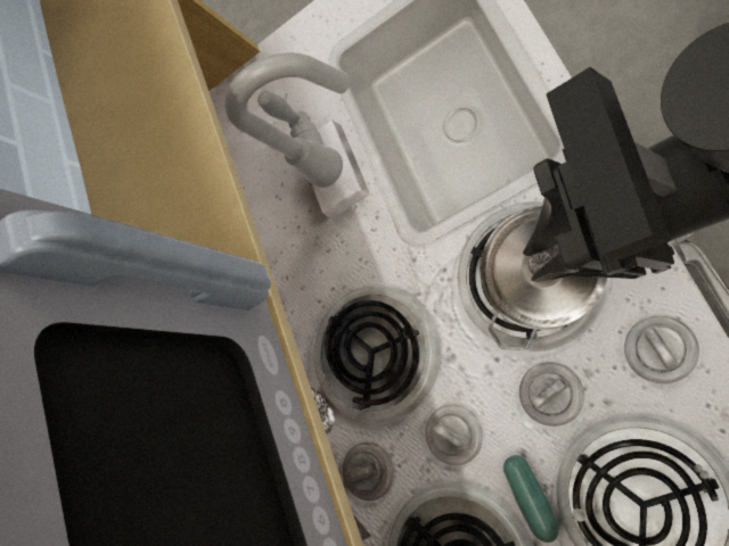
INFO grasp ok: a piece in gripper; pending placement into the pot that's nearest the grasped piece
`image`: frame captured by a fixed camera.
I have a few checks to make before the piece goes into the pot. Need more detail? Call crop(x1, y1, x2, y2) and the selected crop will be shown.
crop(440, 190, 660, 410)
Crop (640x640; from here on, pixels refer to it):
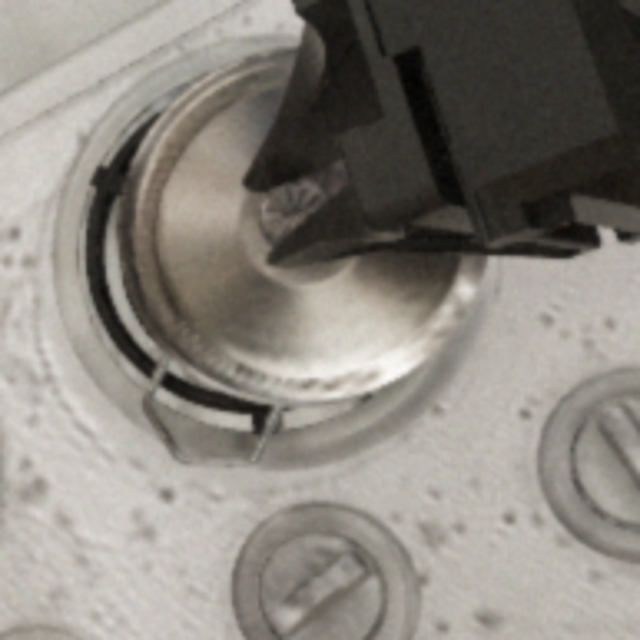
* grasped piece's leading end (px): (305, 227)
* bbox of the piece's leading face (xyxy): [134, 61, 490, 400]
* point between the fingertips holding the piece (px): (264, 226)
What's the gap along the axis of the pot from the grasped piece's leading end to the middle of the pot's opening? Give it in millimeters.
Can't tell exactly when looking along the axis: roughly 0 to 51 mm. A side view would settle it.
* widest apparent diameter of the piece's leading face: 359 px
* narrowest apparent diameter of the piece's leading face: 337 px
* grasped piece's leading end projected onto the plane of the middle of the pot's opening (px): (310, 231)
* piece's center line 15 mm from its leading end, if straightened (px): (294, 219)
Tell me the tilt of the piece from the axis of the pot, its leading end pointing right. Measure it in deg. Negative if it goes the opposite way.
-2
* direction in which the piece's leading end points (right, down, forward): [0.42, 0.19, 0.89]
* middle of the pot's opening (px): (295, 223)
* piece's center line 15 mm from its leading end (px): (296, 216)
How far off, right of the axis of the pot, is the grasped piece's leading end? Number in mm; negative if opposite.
+3.8
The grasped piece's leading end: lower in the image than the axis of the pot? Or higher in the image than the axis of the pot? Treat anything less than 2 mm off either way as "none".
lower
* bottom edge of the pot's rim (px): (304, 399)
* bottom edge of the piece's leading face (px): (313, 400)
